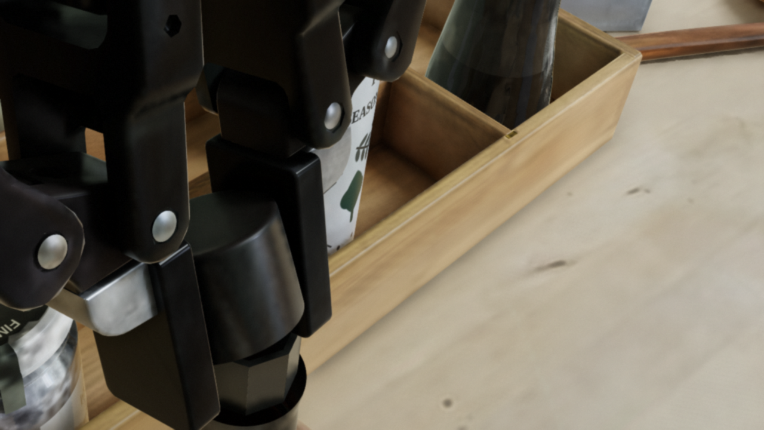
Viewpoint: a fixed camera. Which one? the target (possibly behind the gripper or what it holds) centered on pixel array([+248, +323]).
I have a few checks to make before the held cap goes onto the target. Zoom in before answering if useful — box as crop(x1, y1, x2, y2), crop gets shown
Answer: crop(10, 70, 370, 430)
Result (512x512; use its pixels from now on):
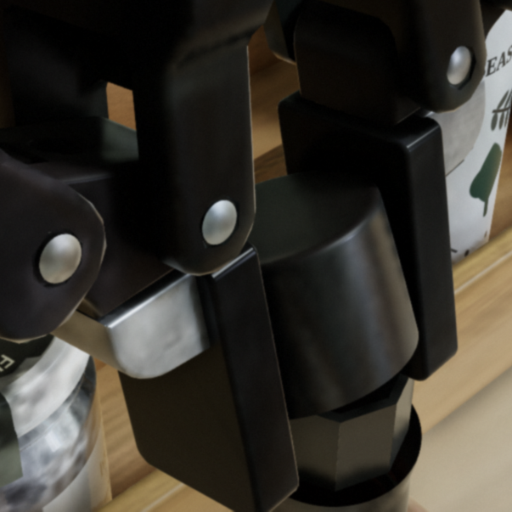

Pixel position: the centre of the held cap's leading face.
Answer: [318, 359]

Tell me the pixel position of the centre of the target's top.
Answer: [339, 359]

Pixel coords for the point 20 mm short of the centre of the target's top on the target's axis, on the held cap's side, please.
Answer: [346, 260]

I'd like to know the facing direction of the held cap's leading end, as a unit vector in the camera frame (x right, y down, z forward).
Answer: [0.23, 0.88, 0.42]

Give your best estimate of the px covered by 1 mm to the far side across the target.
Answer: 5.6

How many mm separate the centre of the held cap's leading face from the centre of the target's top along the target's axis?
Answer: 14.7 mm

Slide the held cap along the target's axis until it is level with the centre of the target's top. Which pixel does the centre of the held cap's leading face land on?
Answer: [314, 431]

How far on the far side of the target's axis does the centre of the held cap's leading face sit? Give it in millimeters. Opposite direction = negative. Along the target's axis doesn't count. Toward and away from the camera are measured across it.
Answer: -12.5

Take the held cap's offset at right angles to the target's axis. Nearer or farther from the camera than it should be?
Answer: nearer

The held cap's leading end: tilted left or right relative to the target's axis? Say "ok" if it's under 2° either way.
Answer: right

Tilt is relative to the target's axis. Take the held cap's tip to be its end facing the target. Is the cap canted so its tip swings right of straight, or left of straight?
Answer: Right

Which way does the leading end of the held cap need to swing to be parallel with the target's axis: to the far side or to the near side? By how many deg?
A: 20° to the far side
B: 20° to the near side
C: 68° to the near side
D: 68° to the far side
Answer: A

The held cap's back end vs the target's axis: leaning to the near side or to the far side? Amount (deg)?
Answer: 20° to the far side
